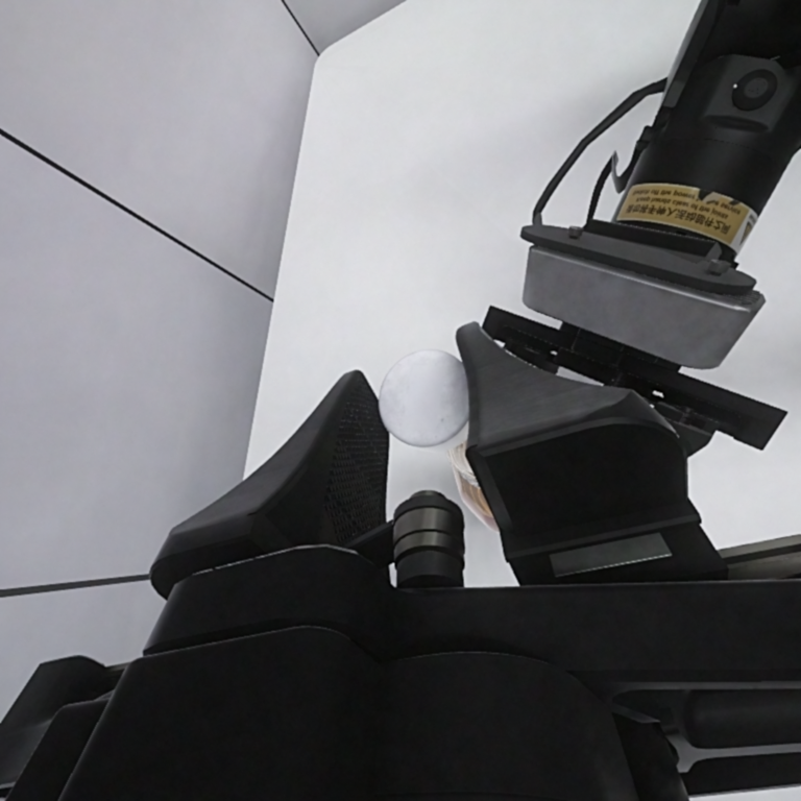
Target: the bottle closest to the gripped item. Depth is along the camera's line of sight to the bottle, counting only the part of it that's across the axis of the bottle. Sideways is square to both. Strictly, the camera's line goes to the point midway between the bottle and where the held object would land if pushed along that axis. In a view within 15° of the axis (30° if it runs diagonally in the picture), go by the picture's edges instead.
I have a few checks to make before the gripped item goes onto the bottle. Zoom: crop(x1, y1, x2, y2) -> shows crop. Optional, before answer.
crop(310, 290, 570, 550)
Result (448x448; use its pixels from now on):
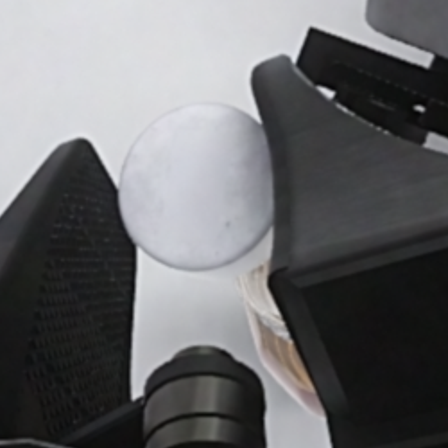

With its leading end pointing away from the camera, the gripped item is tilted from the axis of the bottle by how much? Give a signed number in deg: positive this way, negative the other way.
+7

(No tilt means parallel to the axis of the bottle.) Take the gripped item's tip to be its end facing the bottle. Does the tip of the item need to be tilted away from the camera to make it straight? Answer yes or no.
no

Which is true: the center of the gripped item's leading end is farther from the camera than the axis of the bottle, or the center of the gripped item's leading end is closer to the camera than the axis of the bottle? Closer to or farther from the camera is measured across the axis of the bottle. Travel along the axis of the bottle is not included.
Farther

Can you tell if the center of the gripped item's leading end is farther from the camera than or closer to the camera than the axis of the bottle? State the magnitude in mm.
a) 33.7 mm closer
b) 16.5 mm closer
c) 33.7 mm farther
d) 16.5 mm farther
d

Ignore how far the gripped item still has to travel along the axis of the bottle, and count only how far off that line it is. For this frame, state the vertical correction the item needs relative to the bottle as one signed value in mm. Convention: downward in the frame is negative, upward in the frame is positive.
-2.3 mm

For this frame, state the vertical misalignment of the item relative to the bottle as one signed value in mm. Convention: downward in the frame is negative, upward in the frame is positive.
+2.3 mm

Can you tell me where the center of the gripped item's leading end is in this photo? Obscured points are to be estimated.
(216, 199)

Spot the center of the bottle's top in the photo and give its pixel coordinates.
(294, 259)

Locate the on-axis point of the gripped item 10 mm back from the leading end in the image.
(200, 186)

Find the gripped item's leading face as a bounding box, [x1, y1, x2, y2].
[142, 122, 296, 279]

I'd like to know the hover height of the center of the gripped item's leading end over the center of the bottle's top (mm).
6.7

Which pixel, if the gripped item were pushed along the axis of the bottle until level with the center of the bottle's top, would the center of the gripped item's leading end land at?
(230, 207)

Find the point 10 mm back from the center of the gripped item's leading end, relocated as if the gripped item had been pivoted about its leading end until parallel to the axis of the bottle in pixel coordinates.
(193, 185)

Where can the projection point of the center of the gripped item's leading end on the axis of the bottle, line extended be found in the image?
(282, 252)
